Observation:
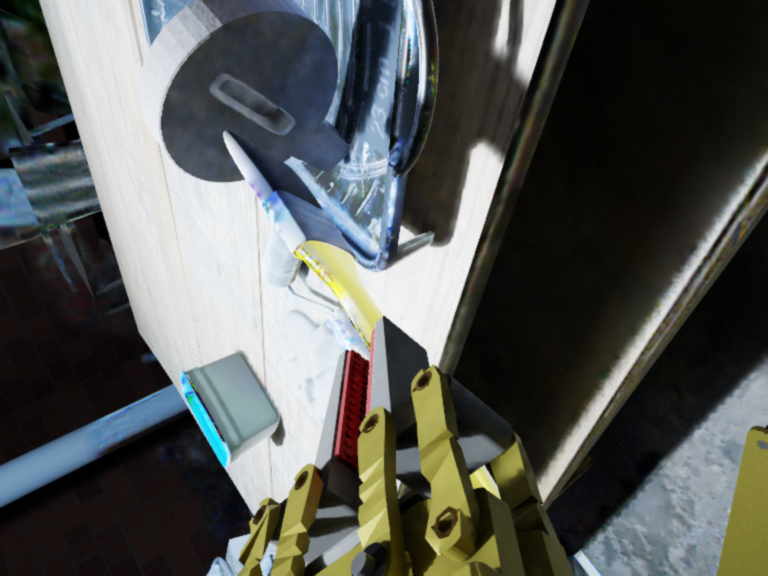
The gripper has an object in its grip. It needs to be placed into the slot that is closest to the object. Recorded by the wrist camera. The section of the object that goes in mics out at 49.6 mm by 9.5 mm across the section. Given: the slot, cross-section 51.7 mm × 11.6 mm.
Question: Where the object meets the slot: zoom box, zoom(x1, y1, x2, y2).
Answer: zoom(110, 0, 540, 430)
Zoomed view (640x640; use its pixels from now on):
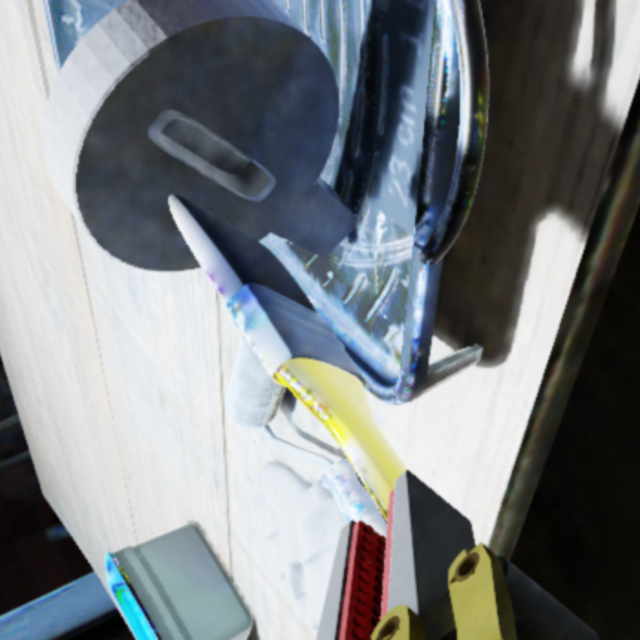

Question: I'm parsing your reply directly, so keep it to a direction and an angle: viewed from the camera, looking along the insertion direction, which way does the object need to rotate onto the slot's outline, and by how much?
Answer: counterclockwise 2°

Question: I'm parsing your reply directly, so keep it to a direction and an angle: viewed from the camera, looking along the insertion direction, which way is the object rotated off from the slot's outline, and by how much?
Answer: clockwise 2°

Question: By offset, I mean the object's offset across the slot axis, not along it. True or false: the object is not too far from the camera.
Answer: False

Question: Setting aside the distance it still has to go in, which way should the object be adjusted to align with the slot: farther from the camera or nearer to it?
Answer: Nearer

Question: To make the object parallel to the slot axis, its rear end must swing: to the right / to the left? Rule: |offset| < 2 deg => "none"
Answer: Right

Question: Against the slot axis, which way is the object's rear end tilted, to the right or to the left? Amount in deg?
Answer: Left, 4 deg

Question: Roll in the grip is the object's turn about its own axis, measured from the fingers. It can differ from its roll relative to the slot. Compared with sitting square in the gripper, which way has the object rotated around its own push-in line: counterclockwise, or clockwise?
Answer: It has rotated clockwise, by 7 degrees.

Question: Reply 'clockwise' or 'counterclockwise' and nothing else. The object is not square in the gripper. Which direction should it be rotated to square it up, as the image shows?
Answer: counterclockwise
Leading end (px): [219, 224]
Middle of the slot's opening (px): [217, 160]
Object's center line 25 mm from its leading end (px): [255, 279]
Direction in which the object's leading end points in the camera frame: [-0.53, -0.77, 0.35]
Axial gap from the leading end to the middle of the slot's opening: 14.8 mm
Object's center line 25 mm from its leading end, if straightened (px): [259, 276]
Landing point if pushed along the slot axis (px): [196, 195]
